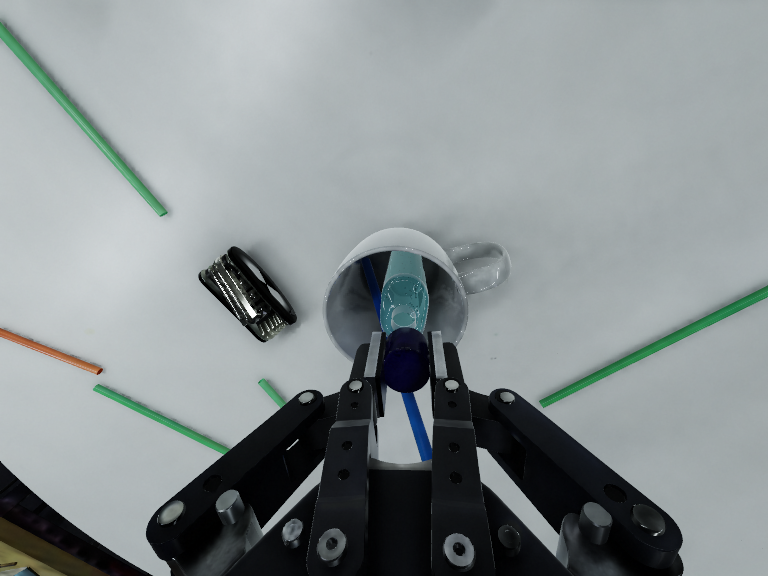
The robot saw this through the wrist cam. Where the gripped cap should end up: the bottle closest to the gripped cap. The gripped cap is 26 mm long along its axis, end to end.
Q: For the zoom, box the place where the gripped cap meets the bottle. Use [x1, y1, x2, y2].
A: [360, 260, 480, 380]
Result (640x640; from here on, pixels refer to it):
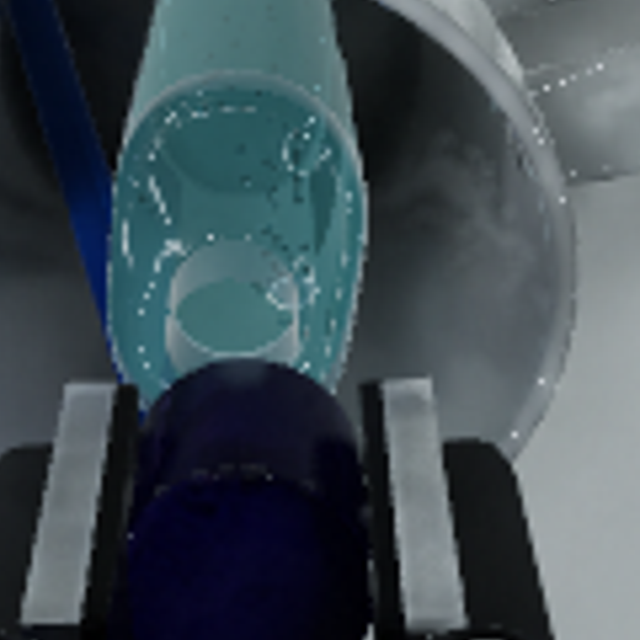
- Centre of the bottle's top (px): (236, 300)
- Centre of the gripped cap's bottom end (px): (247, 460)
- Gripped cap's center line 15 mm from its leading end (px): (244, 532)
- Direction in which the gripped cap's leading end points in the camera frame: [0.09, -0.27, 0.96]
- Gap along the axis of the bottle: 34 mm
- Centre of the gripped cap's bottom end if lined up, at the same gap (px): (230, 455)
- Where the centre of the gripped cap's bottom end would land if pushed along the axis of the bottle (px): (250, 304)
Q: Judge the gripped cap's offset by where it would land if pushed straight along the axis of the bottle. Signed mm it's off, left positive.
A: -2 mm
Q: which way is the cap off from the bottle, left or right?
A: right
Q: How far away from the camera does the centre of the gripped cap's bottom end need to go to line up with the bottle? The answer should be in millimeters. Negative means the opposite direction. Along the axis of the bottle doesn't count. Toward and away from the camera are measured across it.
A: 0
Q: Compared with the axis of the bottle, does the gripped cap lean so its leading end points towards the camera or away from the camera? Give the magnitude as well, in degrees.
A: 7° away
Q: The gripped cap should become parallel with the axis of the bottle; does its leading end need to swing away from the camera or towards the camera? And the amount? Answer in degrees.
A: 7° towards
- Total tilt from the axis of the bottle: 7°
